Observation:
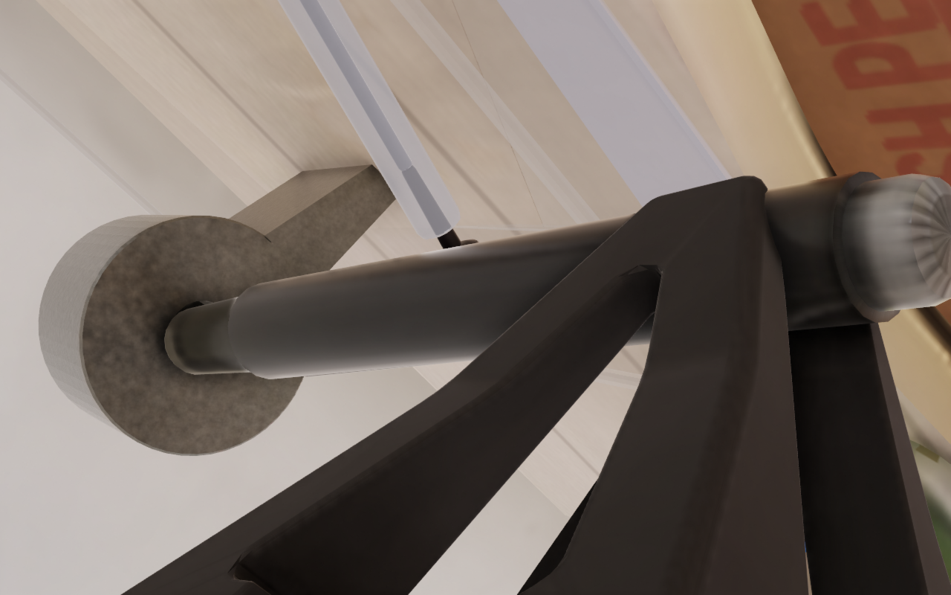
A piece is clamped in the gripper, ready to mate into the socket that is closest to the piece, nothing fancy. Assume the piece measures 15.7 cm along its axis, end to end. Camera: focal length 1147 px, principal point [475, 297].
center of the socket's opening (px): [203, 336]
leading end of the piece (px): [189, 342]
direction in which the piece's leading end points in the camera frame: [-0.64, 0.09, 0.77]
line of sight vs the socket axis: 21°
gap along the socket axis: 1.5 mm
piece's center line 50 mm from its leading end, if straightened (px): [294, 373]
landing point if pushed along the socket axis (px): [186, 341]
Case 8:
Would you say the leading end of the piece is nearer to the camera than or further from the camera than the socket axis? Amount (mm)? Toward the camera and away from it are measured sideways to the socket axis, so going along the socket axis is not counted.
nearer, 3.0 mm
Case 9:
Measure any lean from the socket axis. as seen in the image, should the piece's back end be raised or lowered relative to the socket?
it should be lowered.
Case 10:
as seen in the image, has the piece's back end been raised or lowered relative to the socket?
it's been raised.
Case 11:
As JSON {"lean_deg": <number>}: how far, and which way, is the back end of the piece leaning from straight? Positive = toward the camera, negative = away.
{"lean_deg": -4}
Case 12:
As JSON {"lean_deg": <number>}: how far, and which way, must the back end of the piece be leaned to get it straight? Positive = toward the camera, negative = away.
{"lean_deg": 4}
